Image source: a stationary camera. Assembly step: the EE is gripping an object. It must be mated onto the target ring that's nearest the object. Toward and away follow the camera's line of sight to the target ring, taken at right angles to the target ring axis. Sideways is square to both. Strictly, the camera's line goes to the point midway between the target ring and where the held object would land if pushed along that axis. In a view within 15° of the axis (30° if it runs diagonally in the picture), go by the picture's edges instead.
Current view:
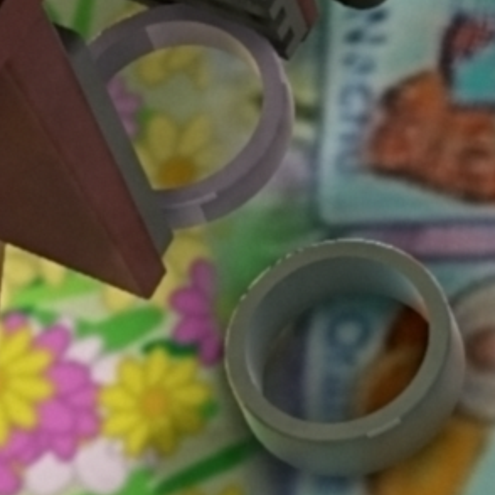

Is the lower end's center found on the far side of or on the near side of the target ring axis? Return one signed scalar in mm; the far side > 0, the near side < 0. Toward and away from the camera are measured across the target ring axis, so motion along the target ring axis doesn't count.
11.9

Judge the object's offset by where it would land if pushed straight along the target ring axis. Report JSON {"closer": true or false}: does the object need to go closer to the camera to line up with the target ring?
{"closer": true}
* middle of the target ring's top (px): (337, 339)
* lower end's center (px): (178, 128)
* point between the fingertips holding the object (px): (154, 119)
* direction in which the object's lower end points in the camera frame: [0.18, 0.45, 0.88]
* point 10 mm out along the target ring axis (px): (318, 294)
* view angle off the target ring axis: 30°
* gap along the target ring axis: 31.4 mm
